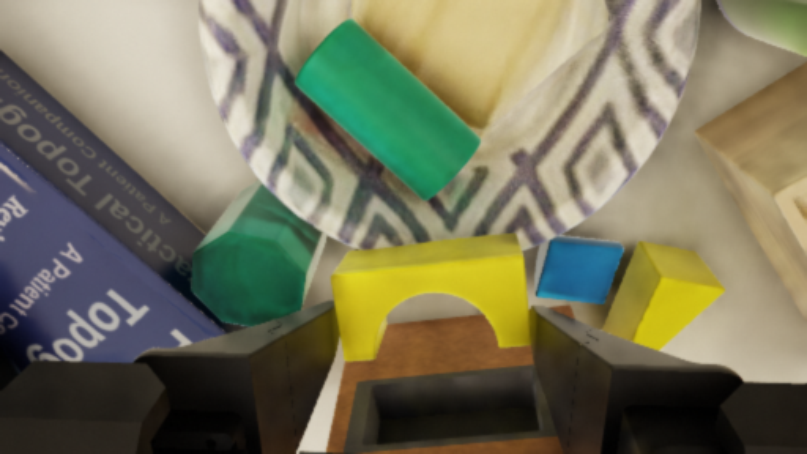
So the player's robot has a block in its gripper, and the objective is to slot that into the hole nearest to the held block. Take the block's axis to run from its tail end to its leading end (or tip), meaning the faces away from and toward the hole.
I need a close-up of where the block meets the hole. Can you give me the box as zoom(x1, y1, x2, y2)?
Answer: zoom(340, 164, 630, 454)
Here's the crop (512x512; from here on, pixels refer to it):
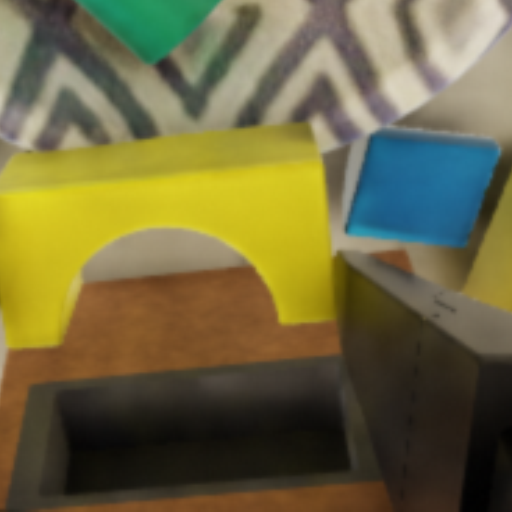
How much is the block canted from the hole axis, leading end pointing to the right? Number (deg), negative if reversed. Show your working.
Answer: Leading end at [173, 304]
30 mm back along its center line: [154, 156]
If it were straight, that would be at [151, 170]
The difference has a component of 5.0 px to the right
At about 5.43 px/mm, that's 5.0 / 5.43 = 0.9 mm
Its tail end leans asin(0.9 / 30) = 2° that way, so its leading end points to the left
So: -2
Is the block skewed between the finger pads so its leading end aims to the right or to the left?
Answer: Right
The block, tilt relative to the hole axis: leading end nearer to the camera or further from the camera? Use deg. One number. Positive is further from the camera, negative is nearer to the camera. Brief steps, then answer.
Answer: If it were straight, the block would be seen about 54° from end-on
It's seen about 66° from end-on
Its tail end leans 66 - 54 = 12° further from the camera, so its leading end points nearer to the camera
So: -12
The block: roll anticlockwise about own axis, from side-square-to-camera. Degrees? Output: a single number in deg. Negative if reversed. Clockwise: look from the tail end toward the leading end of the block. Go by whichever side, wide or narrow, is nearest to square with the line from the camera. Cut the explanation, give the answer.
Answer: -5
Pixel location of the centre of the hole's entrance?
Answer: [195, 427]
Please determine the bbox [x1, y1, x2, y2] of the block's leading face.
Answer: [7, 261, 340, 352]
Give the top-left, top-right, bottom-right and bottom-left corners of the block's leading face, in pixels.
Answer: [33, 288], [324, 261], [340, 324], [7, 352]
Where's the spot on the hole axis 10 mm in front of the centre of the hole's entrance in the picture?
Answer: [188, 389]
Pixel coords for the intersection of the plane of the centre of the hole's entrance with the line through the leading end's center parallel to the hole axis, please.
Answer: [193, 425]
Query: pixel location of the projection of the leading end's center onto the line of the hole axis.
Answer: [175, 306]
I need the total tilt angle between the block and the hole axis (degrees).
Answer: 12
